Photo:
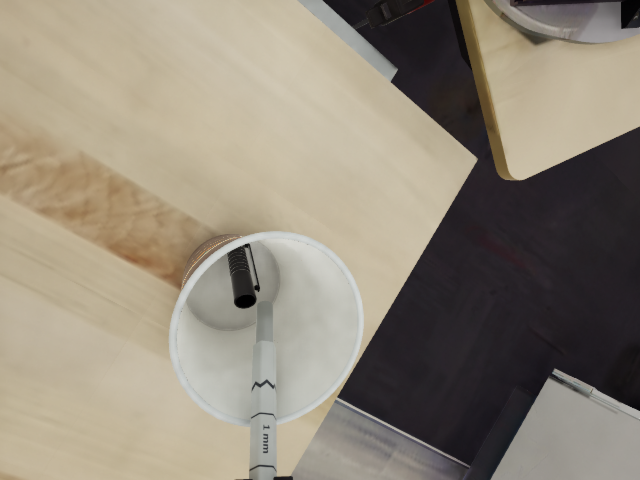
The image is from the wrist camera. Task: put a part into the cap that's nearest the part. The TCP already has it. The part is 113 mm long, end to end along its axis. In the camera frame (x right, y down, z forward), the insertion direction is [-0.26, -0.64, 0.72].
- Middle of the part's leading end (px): [264, 306]
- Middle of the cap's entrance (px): [245, 301]
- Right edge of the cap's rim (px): [255, 299]
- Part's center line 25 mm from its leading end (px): [264, 344]
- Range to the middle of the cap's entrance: 26.1 cm
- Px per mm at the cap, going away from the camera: 1.2
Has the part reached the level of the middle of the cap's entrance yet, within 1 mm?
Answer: No
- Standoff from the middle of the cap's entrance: 6.2 mm
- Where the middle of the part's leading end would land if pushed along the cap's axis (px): [262, 298]
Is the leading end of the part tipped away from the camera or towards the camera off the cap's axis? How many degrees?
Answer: 1° away
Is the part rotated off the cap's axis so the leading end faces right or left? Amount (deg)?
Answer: 10° right
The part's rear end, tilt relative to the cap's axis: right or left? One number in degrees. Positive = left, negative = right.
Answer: 10
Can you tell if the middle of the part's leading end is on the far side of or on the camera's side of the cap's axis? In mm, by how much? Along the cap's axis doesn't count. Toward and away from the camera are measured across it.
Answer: 0.6 mm to the far side
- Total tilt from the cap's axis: 10°
